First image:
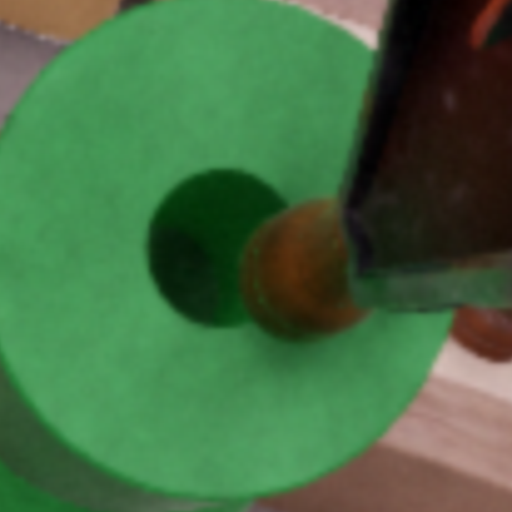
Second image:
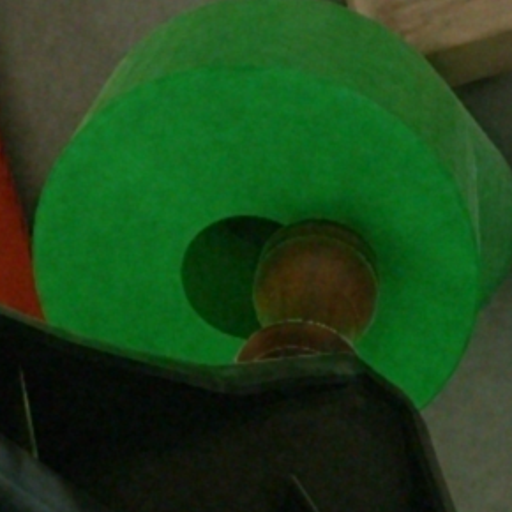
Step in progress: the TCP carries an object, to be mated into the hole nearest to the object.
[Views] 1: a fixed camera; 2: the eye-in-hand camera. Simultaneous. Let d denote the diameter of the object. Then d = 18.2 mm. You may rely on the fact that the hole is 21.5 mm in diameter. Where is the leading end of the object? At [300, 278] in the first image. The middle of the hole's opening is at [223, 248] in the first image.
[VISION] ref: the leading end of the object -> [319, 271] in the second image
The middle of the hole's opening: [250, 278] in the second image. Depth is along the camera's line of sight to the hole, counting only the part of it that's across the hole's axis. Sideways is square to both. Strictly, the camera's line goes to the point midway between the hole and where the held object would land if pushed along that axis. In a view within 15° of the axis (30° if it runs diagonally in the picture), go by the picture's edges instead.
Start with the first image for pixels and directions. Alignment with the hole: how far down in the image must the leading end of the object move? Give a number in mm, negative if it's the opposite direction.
-8.7

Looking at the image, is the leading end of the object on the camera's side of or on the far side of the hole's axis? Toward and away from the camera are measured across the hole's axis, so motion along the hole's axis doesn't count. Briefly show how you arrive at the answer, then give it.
The first image: leading end at [300, 278], hole at [223, 248]
The second image: leading end at [319, 271], hole at [250, 278]
Let g be the gap along the axis, d the offset away from the first image's camera, and s the offset downward in the first image
s ≈ 8.7 mm
In the first image it looks 6.6 mm out along the axis: 0.4 g + 0.91 d - 0.04 s = 6.6
In the second image it looks -3.8 mm out along the axis: 0.5 g - 0.86 d + 0.14 s = -3.8
Solving: g = 1.8 mm, d = 6.9 mm
So: far side
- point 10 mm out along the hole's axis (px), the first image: [251, 230]
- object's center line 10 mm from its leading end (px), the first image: [332, 261]
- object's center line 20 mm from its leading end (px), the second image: [306, 341]
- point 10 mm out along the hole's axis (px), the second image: [241, 311]
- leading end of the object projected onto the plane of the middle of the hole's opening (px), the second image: [320, 265]
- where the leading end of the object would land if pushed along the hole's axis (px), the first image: [295, 281]
